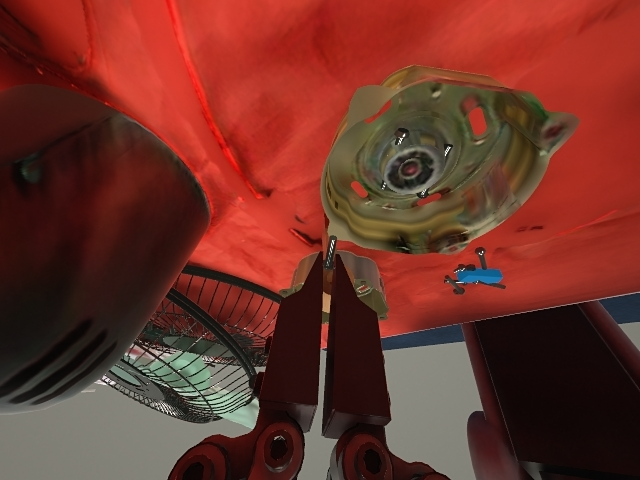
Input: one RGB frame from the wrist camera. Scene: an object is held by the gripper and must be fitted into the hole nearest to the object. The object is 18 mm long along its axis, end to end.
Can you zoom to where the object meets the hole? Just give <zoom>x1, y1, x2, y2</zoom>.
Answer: <zoom>270, 220, 370, 320</zoom>
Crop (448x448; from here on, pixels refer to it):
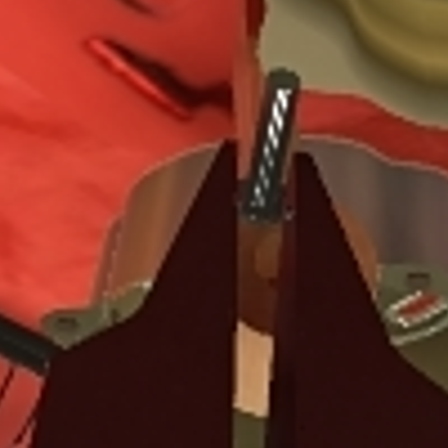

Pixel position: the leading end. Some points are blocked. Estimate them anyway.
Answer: (258, 212)

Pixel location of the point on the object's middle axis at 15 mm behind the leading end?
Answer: (279, 102)

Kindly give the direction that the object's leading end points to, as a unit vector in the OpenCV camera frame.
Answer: [-0.11, 0.77, 0.63]

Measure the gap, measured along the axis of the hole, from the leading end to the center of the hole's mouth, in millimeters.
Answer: 9.3 mm

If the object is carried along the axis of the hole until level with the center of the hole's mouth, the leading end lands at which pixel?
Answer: (250, 258)

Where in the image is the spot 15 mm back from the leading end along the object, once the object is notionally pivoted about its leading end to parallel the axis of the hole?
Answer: (273, 122)

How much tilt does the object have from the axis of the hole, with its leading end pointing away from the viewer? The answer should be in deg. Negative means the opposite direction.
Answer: -11

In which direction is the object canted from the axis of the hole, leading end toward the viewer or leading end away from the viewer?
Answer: toward

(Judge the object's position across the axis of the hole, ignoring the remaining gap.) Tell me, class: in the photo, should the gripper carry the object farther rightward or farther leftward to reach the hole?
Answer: It should carry it farther rightward.

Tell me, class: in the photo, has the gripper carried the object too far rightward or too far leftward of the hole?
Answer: It has carried it too far leftward.
